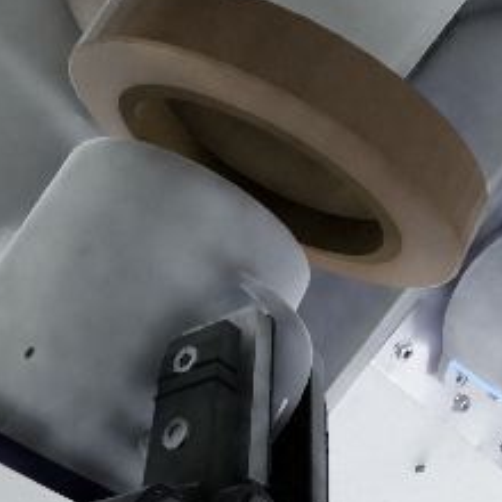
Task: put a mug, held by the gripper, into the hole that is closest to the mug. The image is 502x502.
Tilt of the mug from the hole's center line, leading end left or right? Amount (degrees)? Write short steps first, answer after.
Leading end at [196, 213]
50 mm back along its center line: [112, 358]
If it were straight, that would be at [112, 359]
The difference has a component of 0.0 px right
At about 3.52 px/mm, that's 0.0 / 3.52 = 0.0 mm
Its rear end leans asin(0.0 / 50) = 0° that way
Answer: 0 degrees

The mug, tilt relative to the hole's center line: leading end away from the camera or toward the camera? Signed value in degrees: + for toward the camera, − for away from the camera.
-6
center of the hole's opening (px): [256, 184]
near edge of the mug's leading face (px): [217, 168]
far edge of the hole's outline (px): [236, 213]
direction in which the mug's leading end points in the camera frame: [0.44, -0.83, 0.33]
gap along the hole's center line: 15.0 mm
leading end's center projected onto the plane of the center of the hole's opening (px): [219, 173]
